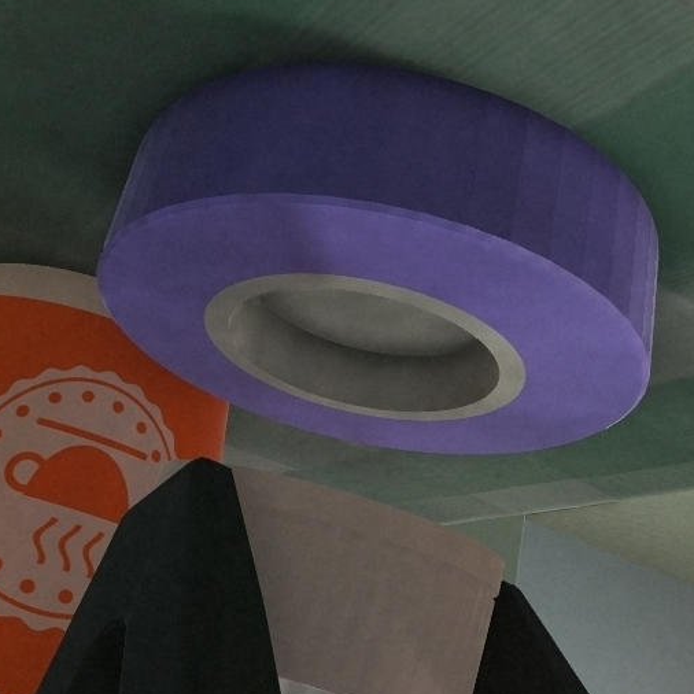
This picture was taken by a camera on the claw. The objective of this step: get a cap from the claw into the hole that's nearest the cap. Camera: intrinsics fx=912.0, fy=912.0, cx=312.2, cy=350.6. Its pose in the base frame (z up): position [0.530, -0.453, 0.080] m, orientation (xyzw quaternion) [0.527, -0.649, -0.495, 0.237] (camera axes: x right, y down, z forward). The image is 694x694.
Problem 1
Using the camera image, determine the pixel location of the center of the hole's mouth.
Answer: (361, 357)

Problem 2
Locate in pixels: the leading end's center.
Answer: (329, 519)

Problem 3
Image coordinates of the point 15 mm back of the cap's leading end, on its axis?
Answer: (289, 660)

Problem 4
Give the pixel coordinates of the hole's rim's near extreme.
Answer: (374, 294)

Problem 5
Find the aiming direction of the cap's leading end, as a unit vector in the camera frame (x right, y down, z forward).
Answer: [0.27, -0.91, 0.31]

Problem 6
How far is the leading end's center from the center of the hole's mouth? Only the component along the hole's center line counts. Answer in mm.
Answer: 29 mm

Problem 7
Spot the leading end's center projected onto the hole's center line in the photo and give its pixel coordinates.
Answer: (318, 556)

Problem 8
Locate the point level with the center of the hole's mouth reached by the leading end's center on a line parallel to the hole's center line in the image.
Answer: (378, 290)

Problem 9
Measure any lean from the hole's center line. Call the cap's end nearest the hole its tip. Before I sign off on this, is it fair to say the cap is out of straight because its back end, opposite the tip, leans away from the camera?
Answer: Yes

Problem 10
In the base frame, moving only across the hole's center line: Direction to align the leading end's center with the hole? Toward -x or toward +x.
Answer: -x

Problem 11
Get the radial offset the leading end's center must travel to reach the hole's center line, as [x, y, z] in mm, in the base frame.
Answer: [-19.2, 8.1, 0.0]

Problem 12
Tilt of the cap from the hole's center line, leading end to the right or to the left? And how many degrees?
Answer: Right, 3°

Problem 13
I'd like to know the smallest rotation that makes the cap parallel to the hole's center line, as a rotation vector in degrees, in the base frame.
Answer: [5, 3, 0]

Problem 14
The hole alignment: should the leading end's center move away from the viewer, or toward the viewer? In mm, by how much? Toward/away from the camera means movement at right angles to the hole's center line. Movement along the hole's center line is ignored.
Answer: Away, 21 mm

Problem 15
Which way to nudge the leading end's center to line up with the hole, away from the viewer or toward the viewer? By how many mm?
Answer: Away, 21 mm
